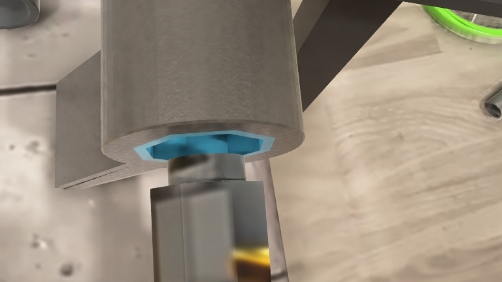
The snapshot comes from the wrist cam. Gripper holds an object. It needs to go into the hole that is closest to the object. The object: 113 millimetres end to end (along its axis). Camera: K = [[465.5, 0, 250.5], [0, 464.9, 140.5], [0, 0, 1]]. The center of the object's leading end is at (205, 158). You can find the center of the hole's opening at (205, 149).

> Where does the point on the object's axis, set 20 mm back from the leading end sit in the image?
(210, 231)

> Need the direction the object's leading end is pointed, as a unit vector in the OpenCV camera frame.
[-0.07, -0.99, 0.15]

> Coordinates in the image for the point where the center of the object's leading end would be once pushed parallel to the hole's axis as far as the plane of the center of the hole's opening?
(205, 149)

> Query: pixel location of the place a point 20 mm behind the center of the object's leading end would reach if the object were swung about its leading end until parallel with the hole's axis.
(210, 231)

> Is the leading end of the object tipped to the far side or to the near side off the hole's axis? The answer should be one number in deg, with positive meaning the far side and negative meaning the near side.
-5

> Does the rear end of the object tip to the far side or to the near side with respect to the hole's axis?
far side

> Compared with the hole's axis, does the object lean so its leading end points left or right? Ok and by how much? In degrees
0°

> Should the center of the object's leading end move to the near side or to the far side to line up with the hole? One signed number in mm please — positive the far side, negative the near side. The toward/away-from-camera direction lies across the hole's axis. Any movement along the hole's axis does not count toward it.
-0.1
